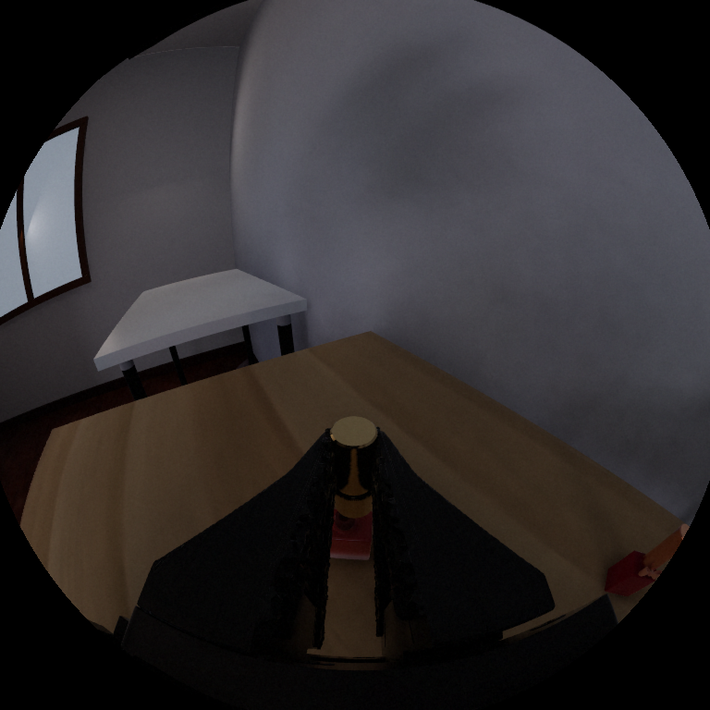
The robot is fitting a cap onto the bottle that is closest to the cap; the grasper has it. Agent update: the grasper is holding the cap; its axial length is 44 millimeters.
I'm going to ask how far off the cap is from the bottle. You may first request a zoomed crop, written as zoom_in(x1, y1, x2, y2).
zoom_in(290, 430, 460, 600)
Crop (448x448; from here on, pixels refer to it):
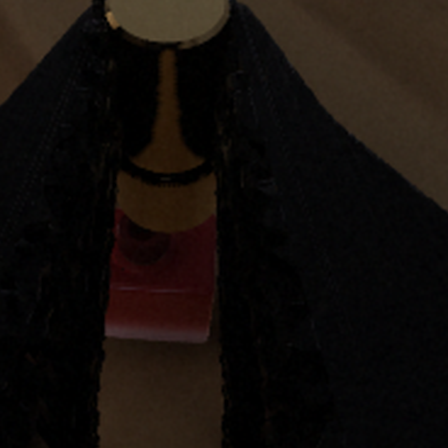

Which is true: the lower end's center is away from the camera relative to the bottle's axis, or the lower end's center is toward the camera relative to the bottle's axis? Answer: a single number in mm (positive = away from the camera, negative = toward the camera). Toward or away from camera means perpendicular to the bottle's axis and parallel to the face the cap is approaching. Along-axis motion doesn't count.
-9.2

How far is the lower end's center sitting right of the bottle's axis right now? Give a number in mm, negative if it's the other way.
5.2

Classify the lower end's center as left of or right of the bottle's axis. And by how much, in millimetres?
5.2 mm right

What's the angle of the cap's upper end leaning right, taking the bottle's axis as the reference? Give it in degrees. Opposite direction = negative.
0
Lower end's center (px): [168, 188]
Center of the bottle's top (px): [142, 227]
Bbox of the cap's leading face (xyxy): [116, 147, 221, 232]
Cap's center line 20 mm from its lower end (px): [168, 118]
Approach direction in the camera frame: [0.00, 0.89, 0.46]
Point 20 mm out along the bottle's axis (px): [138, 180]
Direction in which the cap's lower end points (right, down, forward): [0.00, 0.89, 0.45]
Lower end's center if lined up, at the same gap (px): [135, 144]
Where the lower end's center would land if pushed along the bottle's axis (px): [169, 264]
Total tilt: 1 degree
